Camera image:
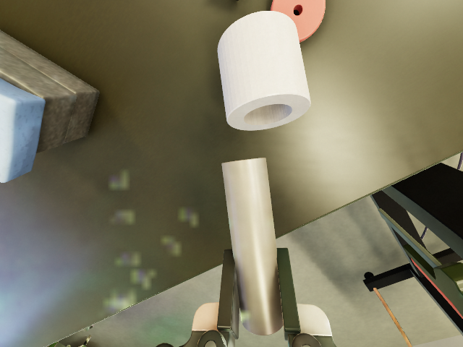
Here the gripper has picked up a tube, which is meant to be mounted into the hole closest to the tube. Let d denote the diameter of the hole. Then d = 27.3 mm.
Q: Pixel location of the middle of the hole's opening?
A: [267, 115]
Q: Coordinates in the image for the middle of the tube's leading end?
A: [243, 160]
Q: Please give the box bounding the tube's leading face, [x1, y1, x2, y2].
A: [221, 157, 265, 163]
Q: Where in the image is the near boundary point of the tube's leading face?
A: [241, 160]
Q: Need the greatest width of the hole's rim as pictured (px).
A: 50
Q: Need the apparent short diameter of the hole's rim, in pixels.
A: 19
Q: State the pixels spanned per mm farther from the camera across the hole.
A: 0.7
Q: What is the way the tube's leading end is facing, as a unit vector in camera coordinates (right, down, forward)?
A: [-0.12, -0.99, -0.02]
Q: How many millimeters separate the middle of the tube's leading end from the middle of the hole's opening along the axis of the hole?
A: 24 mm
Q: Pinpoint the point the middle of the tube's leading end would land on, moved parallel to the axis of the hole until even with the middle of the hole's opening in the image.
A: [237, 119]
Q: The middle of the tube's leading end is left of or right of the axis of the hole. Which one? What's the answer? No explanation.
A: Left
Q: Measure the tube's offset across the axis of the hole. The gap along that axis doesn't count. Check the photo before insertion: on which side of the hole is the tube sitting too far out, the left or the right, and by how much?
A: The left, 17 mm
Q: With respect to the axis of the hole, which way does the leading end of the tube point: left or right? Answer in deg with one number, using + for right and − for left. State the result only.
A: 2
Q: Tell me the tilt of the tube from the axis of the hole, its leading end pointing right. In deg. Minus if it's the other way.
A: 2
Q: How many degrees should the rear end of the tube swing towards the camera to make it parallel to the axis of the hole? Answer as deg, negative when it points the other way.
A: 9
